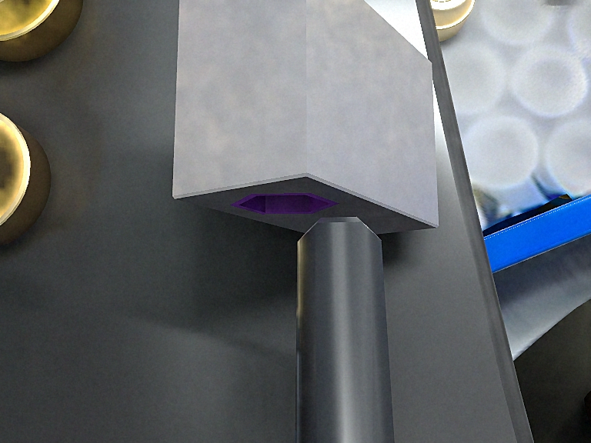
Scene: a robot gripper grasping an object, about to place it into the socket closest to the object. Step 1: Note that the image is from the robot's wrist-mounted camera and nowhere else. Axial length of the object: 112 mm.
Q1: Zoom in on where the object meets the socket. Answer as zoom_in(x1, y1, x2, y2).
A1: zoom_in(190, 113, 520, 443)
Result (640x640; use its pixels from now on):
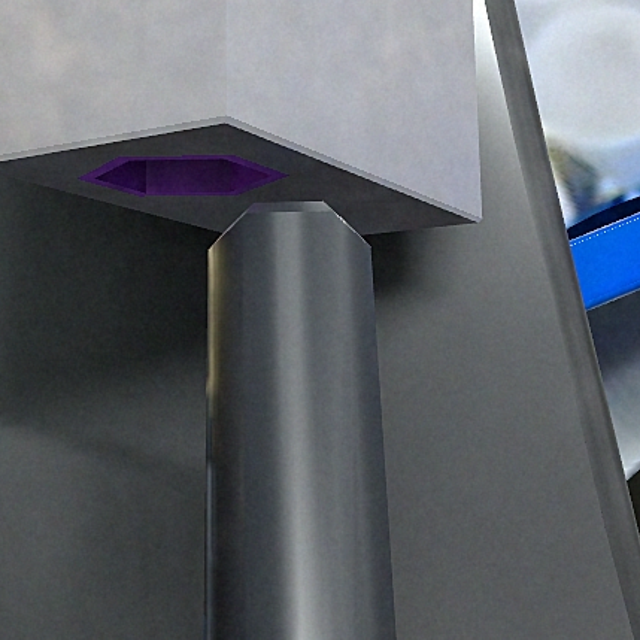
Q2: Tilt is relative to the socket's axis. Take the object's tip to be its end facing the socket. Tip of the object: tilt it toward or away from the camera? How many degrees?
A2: Toward, 21°
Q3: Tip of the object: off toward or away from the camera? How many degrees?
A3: Away, 21°
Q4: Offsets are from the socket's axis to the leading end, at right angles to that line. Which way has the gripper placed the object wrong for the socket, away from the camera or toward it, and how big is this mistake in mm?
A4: Toward the camera, 8.0 mm.
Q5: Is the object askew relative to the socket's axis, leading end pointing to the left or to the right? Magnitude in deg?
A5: 0°
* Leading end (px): (288, 232)
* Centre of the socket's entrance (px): (182, 177)
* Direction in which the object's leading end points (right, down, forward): [0.01, -0.85, 0.53]
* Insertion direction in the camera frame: [0.00, -0.98, 0.19]
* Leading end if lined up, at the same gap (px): (182, 245)
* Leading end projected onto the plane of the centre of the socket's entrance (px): (287, 160)
